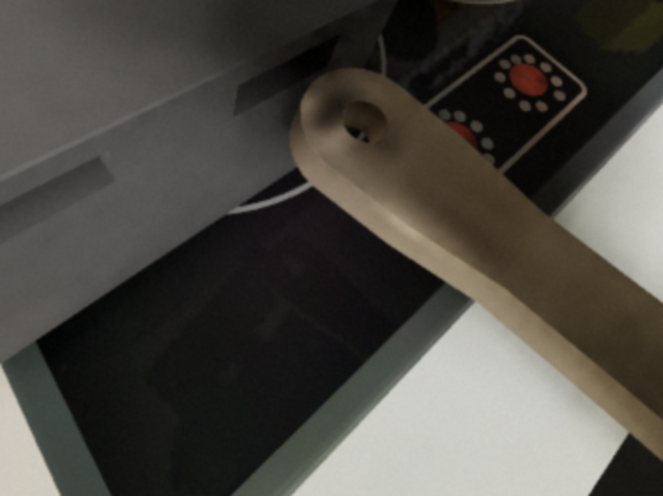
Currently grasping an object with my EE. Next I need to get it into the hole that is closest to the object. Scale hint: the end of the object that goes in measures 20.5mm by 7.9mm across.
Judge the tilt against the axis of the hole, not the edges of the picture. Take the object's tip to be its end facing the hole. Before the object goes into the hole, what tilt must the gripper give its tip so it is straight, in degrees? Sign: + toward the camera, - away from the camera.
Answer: -8.2°
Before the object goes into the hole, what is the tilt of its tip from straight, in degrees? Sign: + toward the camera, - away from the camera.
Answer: +8.2°
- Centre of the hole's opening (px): (288, 74)
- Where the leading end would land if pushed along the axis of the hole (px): (289, 72)
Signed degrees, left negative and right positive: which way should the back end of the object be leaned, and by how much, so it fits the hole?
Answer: -8.4°
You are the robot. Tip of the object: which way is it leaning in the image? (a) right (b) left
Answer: b
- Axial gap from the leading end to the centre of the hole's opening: 5 mm
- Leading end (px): (308, 93)
